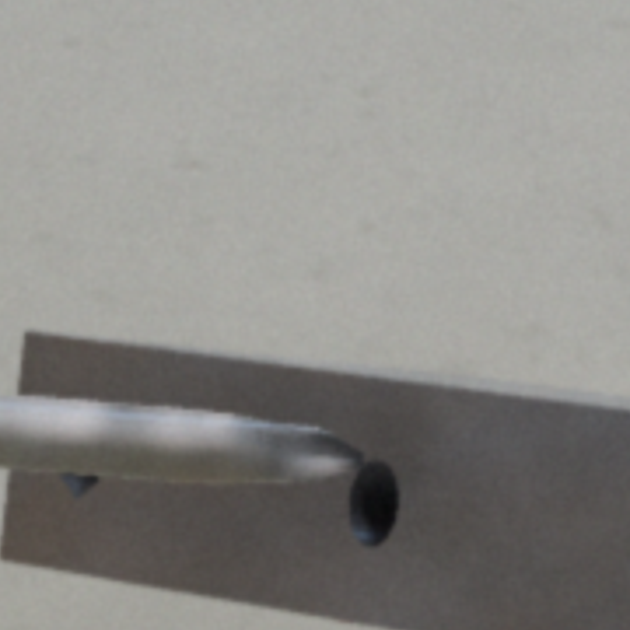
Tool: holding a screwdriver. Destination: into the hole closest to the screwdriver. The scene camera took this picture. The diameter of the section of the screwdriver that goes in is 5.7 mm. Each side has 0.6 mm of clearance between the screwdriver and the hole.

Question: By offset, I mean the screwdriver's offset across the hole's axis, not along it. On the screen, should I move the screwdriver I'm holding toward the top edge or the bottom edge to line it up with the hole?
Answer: bottom
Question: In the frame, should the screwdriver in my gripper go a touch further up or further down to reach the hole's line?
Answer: down
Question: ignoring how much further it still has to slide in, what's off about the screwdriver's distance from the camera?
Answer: it's too close
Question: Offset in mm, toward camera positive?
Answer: 1.9 mm
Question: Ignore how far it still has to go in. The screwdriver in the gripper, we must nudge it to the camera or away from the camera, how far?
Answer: Away from the camera, 1.9 mm.
